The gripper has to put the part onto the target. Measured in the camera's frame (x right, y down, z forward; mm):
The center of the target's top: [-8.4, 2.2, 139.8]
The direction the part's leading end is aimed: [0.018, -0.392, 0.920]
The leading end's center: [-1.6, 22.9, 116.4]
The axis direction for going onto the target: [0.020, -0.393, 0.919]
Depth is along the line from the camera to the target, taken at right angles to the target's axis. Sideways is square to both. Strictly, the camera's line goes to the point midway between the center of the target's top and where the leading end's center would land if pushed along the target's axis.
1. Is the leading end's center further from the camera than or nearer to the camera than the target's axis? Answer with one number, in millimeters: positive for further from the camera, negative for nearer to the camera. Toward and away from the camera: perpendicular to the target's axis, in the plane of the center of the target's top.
8.9
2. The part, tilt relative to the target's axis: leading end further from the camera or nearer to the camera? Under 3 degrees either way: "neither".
neither
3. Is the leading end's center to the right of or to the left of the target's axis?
Right
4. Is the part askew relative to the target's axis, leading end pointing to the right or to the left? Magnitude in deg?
0 degrees
